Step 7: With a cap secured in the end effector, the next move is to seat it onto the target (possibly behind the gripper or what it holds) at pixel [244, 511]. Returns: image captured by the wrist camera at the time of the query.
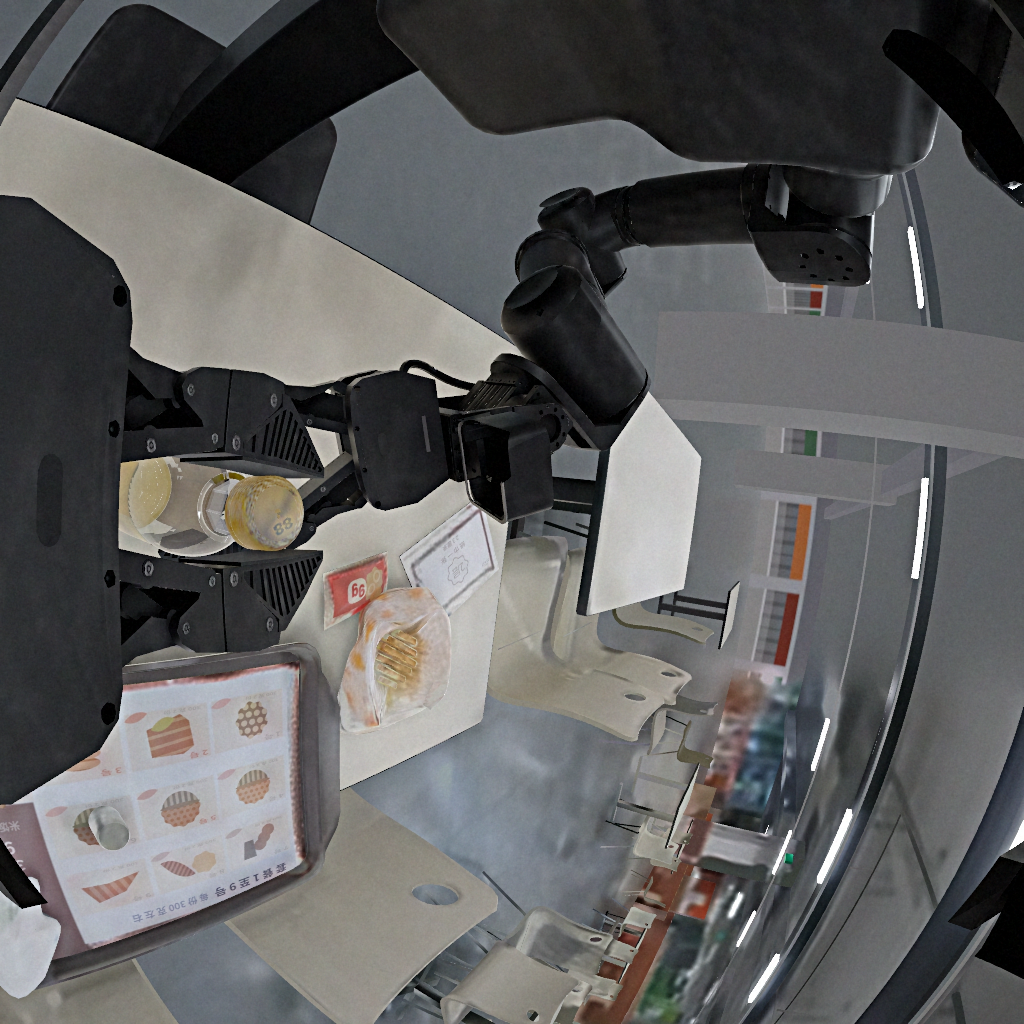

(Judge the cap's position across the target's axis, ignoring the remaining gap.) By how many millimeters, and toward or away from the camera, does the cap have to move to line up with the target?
2 mm toward the camera.
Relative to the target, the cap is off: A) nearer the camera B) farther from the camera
B
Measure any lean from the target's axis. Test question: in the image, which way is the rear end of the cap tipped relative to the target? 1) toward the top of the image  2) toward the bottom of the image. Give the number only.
1
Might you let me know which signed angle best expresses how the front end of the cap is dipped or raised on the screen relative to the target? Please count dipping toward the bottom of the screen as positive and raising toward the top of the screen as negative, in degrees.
+5°
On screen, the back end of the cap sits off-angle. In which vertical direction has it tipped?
Up
